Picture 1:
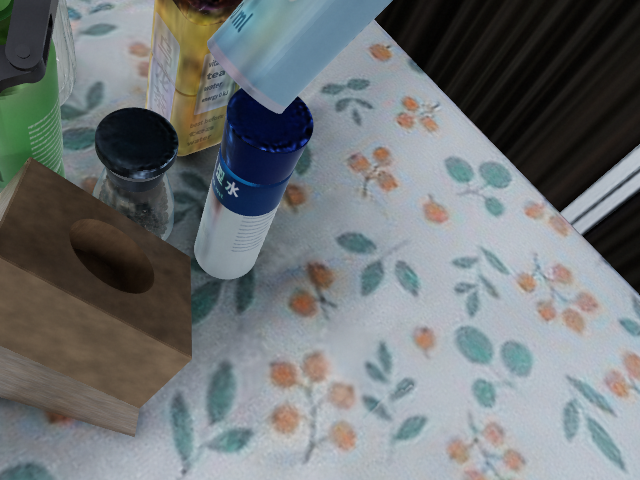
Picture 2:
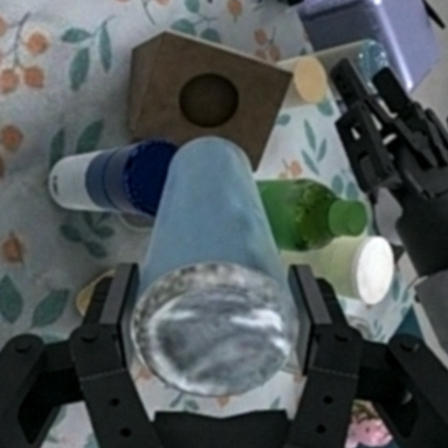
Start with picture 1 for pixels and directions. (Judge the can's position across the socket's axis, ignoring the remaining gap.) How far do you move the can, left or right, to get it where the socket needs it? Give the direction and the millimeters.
11.7 mm right
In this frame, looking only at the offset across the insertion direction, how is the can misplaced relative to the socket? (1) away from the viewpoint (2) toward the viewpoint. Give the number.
1
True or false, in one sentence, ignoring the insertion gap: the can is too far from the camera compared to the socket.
True, it is too far from the camera.
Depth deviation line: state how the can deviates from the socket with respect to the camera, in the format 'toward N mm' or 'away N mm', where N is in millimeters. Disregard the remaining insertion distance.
away 16.8 mm
